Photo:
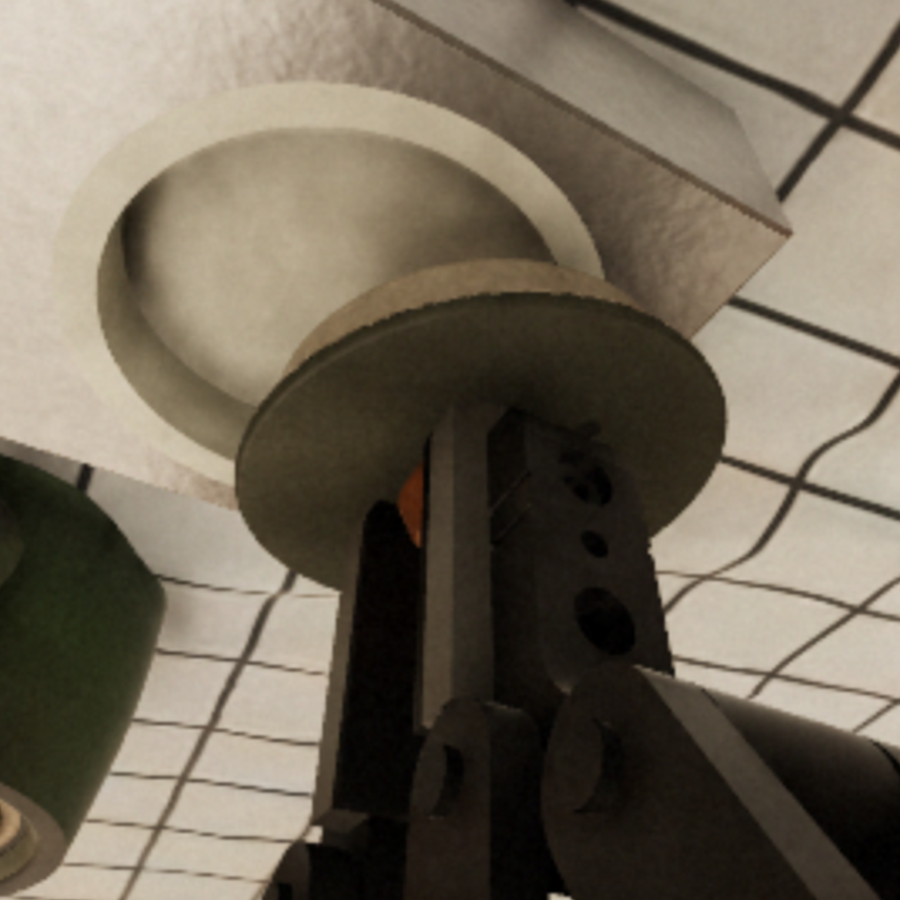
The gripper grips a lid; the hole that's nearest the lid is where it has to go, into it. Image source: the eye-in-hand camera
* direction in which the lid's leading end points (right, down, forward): [-0.17, -0.72, 0.67]
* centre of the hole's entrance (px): [339, 335]
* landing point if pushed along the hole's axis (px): [474, 360]

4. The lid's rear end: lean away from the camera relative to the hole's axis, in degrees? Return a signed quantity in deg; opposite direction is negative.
4.3

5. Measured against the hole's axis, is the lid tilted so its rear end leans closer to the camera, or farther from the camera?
farther

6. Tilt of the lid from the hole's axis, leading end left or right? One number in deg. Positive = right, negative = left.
-7.2

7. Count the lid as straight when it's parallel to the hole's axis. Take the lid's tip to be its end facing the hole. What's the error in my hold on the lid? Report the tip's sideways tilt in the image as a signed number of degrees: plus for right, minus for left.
-7.2°
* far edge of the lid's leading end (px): [459, 515]

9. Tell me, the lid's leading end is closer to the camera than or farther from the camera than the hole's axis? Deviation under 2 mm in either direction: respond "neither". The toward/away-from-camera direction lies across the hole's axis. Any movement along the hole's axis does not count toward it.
farther

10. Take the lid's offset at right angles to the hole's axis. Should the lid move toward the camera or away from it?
toward
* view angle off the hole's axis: 41.1°
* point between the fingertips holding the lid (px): [479, 532]
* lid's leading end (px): [475, 404]
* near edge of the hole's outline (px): [335, 126]
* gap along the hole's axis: 0.9 cm
